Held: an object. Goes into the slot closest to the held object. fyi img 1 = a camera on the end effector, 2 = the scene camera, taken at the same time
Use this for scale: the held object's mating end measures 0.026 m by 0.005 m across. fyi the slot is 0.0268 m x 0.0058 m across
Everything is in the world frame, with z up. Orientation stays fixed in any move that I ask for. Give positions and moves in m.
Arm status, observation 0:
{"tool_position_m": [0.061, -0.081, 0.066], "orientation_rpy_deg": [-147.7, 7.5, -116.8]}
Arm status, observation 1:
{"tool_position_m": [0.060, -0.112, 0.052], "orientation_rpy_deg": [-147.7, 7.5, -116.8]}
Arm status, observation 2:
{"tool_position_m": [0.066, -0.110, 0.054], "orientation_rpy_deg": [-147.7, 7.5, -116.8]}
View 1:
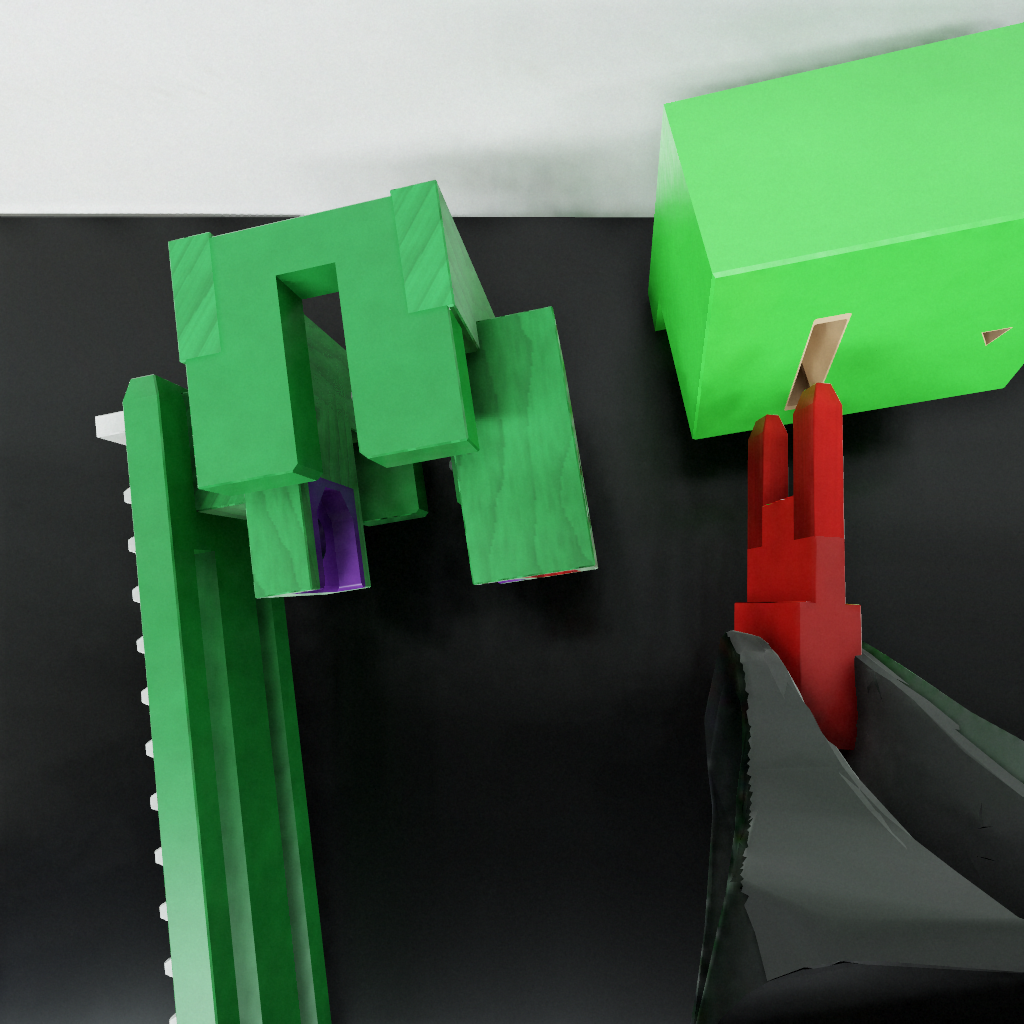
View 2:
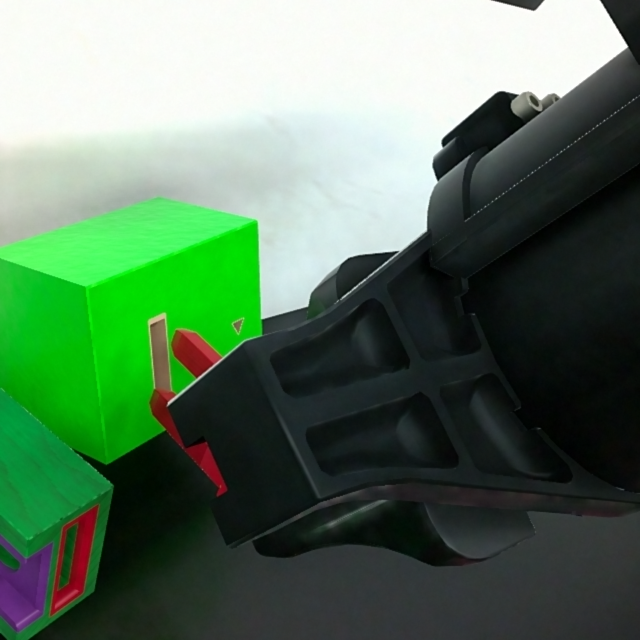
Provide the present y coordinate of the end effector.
-0.110 m
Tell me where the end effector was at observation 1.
[0.060, -0.112, 0.052]
